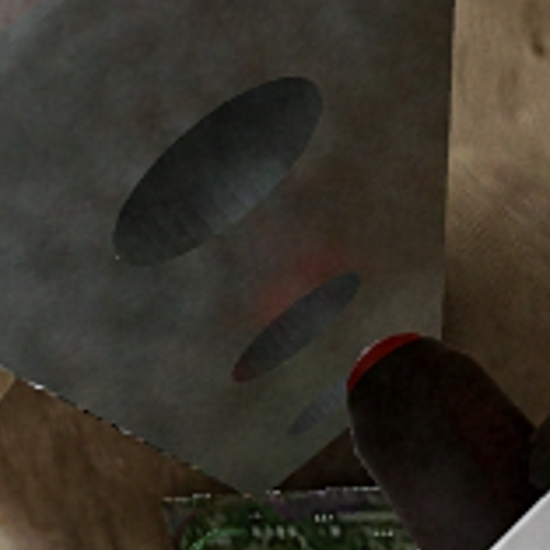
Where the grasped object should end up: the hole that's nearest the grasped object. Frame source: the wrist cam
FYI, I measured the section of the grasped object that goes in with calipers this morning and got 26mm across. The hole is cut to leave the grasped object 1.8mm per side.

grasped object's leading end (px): [375, 352]
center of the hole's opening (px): [297, 328]
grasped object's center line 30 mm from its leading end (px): [475, 484]
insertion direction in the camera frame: [-0.63, -0.76, 0.14]
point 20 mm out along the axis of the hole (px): [368, 413]
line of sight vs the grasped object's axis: 65°
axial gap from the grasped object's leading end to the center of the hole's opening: 13 mm
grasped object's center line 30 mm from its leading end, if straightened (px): [486, 484]
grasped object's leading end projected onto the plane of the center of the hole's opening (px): [328, 295]

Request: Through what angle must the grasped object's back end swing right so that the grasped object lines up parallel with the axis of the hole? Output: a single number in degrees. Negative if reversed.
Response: 3

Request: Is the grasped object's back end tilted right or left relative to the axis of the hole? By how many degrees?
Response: left, 3°

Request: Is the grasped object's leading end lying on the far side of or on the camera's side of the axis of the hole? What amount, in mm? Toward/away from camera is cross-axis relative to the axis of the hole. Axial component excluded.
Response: Unclear from this view: probably between 11 mm to the camera's side and 0 mm. I'd look again from closer, or from another side.

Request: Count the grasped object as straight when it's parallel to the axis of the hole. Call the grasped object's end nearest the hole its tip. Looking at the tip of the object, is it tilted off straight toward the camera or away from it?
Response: Away

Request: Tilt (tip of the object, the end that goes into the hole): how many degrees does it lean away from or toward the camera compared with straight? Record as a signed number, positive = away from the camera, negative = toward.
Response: 14°
